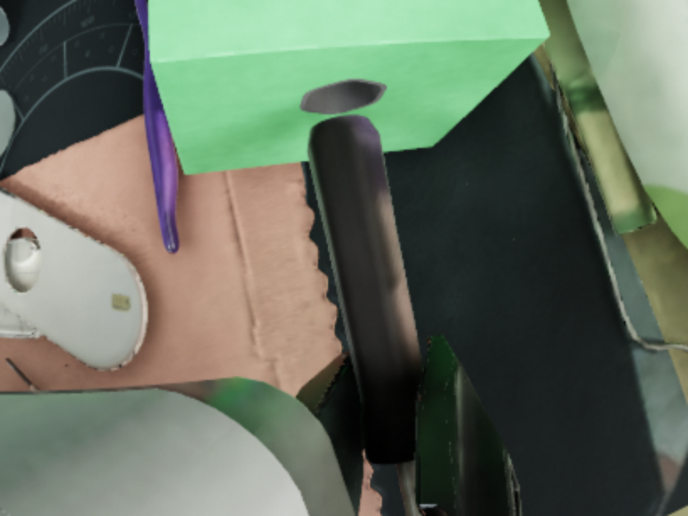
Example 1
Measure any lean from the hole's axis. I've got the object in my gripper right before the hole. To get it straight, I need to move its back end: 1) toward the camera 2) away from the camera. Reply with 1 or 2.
2
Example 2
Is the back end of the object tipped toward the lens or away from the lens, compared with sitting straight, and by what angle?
Toward the lens, 2°
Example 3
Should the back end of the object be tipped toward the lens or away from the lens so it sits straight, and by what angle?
Away from the lens, 2°
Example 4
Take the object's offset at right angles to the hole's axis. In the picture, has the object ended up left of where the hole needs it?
Yes
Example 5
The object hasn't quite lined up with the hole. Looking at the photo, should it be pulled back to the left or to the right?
It should be pulled back to the right.
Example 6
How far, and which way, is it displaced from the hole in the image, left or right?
2.2 mm left
